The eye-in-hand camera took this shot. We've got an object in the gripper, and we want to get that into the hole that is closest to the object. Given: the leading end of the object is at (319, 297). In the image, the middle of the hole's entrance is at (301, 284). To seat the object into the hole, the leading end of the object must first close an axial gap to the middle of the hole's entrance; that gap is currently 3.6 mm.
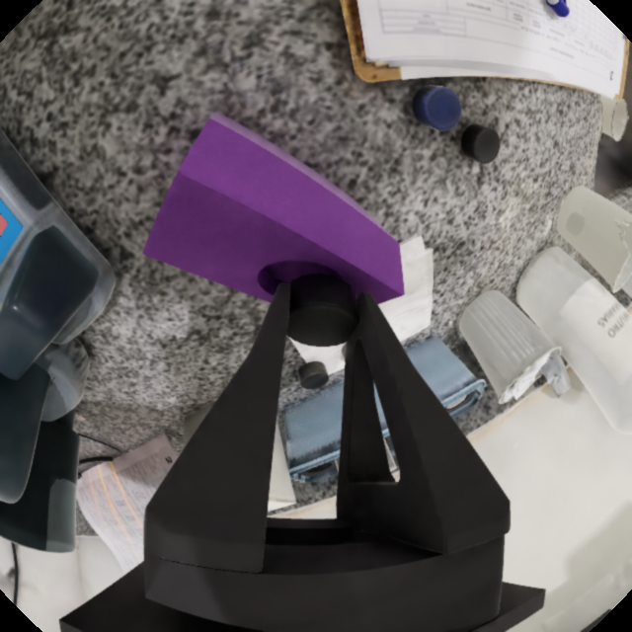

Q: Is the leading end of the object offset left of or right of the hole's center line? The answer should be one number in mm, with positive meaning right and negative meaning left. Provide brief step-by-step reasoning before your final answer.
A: Leading end at (319, 297), hole at (301, 284)
Gap along the axis ≈ 3.6 mm
Pushed straight in, it lands at (320, 288)
Its miss has a component of 19.2 px right
Scale that way ≈ 2.8 px/mm
Offset = 19.2 / 2.8 = 6.9 mm
Final answer: 6.9
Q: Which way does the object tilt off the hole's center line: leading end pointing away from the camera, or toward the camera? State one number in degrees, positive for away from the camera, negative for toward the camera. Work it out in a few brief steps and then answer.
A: Leading end at (319, 297)
10 mm back along its center line: (319, 321)
If it were straight, that would be at (318, 324)
The difference has a component of 2.4 px toward the camera
At about 1.07 px/mm, that's 2.4 / 1.07 = 2.2 mm
Its back end leans asin(2.2 / 10) = 13° that way, so its leading end points away from the camera
Final answer: 13
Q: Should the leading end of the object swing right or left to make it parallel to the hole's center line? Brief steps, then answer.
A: Leading end at (319, 297)
10 mm back along its center line: (319, 321)
If it were straight, that would be at (318, 324)
The difference has a component of 1.1 px right
At about 2.95 px/mm, that's 1.1 / 2.95 = 0.4 mm
Its back end leans asin(0.4 / 10) = 2° that way, so its leading end points left
Final answer: right
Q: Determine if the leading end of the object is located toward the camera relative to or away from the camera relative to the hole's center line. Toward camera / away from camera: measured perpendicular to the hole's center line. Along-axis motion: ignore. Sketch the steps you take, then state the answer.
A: Leading end at (319, 297), hole at (301, 284)
Gap along the axis ≈ 3.6 mm
Pushed straight in, it lands at (320, 288)
Its miss has a component of 3.3 px away from the camera
Scale that way ≈ 1.32 px/mm
Offset = 3.3 / 1.32 = 2.5 mm
Final answer: away
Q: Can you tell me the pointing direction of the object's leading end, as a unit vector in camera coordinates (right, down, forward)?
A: [0.01, -0.81, 0.58]
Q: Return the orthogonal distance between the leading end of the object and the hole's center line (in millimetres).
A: 7.3
